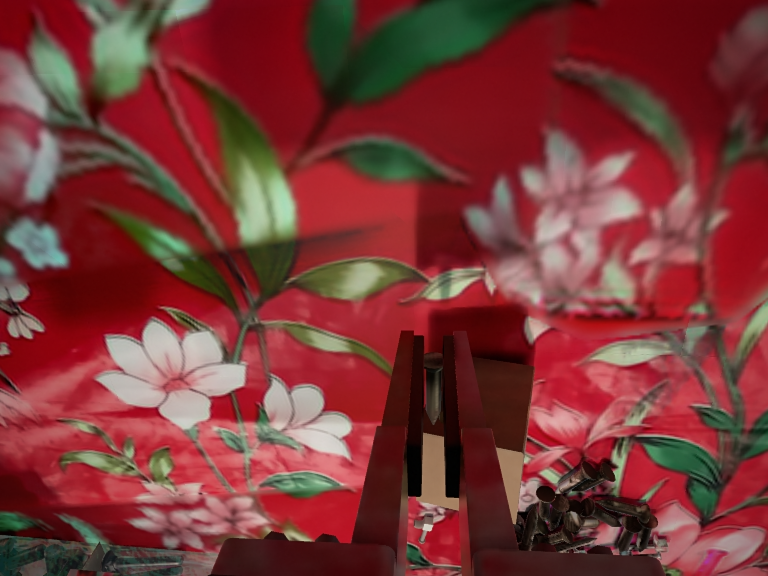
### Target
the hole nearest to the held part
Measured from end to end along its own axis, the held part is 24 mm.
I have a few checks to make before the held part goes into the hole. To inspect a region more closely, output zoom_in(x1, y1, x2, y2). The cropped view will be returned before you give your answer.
zoom_in(330, 310, 500, 480)
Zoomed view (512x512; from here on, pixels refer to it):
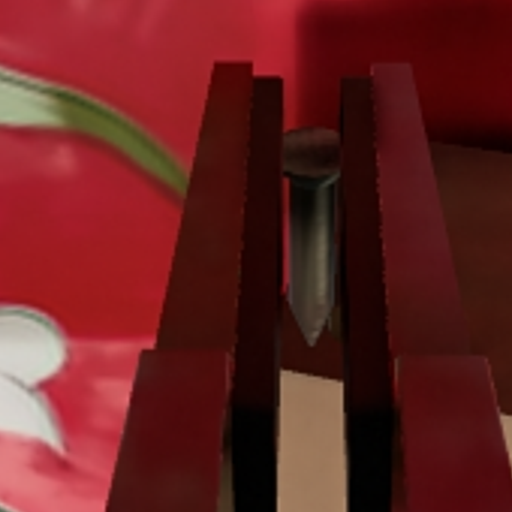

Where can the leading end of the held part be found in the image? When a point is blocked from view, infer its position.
x=311, y=344

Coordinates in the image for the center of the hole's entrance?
x=364, y=324

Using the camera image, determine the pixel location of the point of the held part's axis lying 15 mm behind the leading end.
x=311, y=227

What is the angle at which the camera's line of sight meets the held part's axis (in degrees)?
48

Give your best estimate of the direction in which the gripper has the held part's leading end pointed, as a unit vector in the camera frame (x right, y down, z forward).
[0.04, 0.88, 0.47]

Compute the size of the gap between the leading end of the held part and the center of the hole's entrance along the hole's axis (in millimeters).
2.9

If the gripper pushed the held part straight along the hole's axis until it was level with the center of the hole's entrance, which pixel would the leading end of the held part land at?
x=311, y=365

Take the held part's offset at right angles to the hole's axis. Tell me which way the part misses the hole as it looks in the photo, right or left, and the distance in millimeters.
Left, 5.5 millimeters

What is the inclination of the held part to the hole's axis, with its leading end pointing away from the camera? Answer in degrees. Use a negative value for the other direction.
-1

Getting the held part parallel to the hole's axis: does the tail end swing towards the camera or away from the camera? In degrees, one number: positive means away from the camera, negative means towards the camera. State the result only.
-1

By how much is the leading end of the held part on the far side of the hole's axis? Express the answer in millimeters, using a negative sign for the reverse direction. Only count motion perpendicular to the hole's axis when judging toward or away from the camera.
-6.3

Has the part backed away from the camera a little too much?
No
